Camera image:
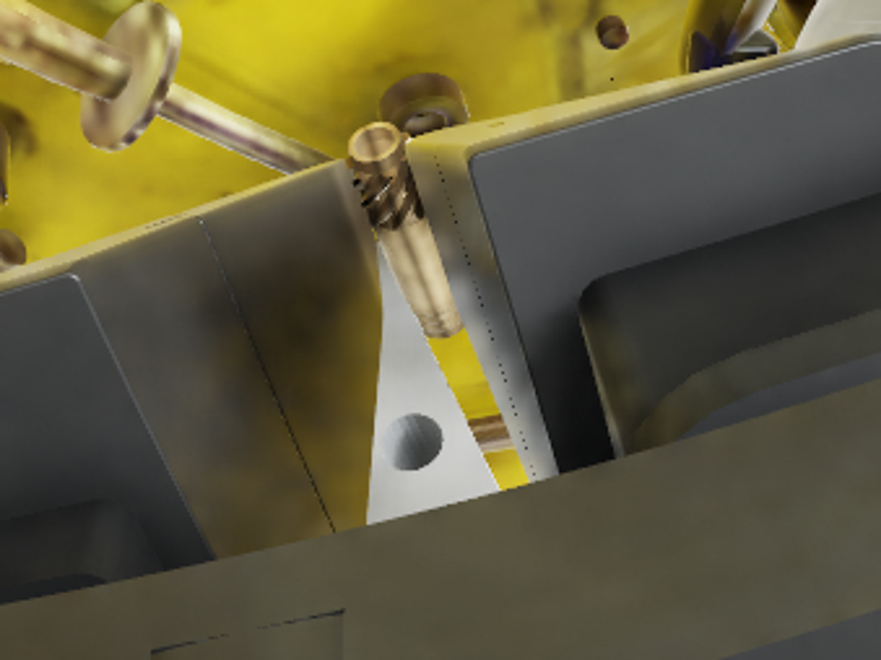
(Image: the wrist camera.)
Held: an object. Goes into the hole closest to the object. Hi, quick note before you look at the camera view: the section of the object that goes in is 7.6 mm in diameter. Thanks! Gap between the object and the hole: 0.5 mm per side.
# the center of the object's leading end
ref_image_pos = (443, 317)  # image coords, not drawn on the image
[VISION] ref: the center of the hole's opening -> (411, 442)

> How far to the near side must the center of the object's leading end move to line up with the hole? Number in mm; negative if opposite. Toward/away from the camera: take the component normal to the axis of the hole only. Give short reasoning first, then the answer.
Leading end at (443, 317), hole at (411, 442)
Gap along the axis ≈ 11.0 mm
Pushed straight in, it lands at (459, 360)
Its miss has a component of 55.2 px to the far side
Scale that way ≈ 6.33 px/mm
Offset = 55.2 / 6.33 = 8.7 mm
Final answer: +8.7
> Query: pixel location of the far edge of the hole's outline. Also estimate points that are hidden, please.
(400, 416)
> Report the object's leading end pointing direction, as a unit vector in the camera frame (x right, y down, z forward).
[0.25, 0.65, 0.71]
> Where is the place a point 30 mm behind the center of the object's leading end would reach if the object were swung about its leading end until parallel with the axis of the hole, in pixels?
(386, 170)
